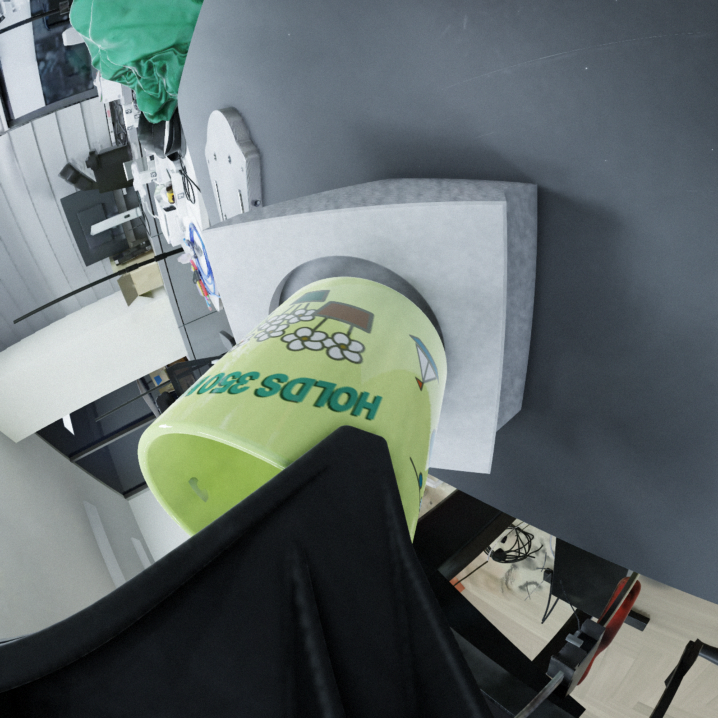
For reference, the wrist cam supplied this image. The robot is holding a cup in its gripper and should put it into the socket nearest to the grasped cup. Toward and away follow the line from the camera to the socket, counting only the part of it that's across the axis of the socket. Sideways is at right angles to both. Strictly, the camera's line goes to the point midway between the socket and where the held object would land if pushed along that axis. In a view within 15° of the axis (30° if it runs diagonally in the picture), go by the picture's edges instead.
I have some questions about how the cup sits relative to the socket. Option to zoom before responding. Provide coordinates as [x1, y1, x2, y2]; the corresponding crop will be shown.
[150, 180, 560, 590]
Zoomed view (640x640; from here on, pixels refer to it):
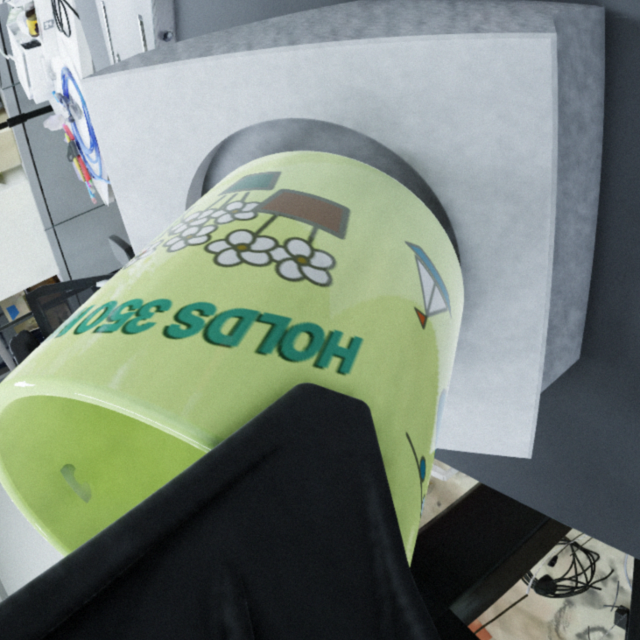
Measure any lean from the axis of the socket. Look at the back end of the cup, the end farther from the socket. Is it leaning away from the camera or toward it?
Toward it
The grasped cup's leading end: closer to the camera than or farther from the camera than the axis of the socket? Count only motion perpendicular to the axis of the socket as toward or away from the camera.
farther
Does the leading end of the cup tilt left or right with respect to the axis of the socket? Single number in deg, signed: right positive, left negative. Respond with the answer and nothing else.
-1
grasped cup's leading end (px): [321, 283]
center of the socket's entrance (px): [312, 259]
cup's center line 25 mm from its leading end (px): [293, 333]
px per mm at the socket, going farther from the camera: 2.6
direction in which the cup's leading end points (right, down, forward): [0.29, -0.52, 0.80]
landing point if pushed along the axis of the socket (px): [328, 272]
